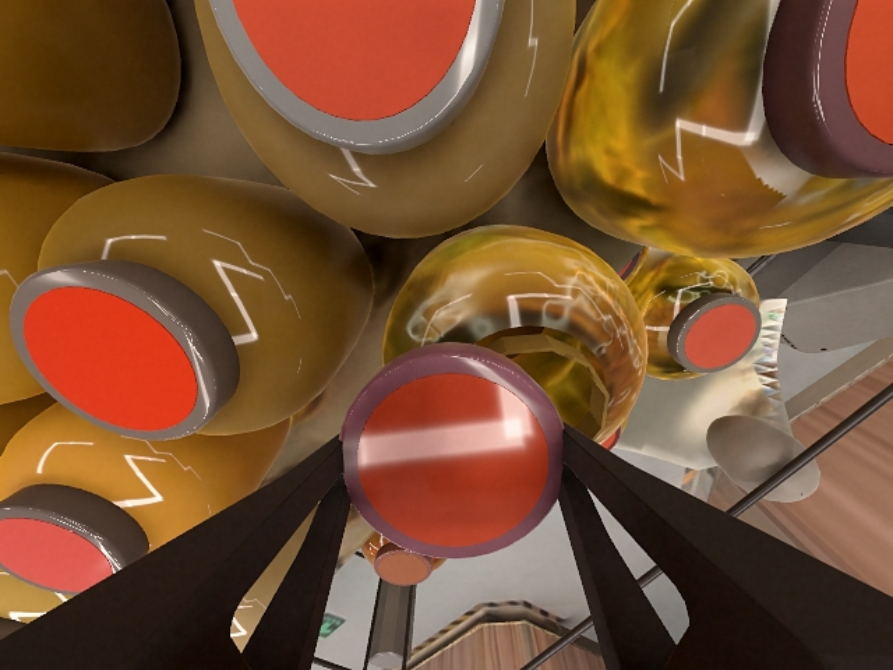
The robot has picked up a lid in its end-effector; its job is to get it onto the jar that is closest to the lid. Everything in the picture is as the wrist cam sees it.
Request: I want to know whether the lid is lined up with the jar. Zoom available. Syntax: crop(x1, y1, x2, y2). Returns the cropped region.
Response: crop(150, 110, 660, 620)
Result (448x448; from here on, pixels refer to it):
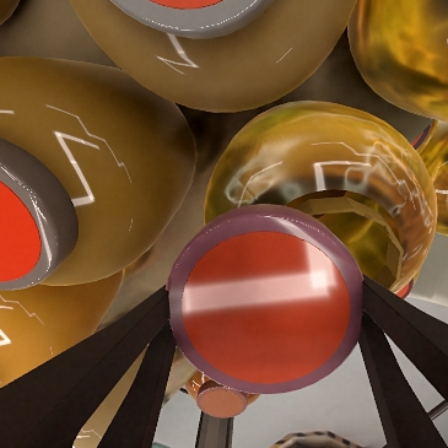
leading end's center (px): [265, 289]
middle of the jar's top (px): [332, 270]
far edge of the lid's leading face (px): [282, 365]
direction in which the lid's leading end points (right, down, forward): [0.01, -0.18, 0.98]
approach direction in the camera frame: [0.01, -0.41, 0.91]
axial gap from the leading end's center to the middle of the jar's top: 11.6 mm
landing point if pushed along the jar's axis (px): [265, 271]
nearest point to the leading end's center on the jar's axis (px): [339, 289]
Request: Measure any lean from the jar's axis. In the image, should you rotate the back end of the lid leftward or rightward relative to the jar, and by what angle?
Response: Leftward, 3°
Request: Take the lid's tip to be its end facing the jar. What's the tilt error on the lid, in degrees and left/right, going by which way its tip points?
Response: 3° left
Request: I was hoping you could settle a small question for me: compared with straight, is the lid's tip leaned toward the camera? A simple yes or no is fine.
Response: No
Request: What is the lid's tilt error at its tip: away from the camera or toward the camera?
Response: The tip is off by 13° away from the camera.
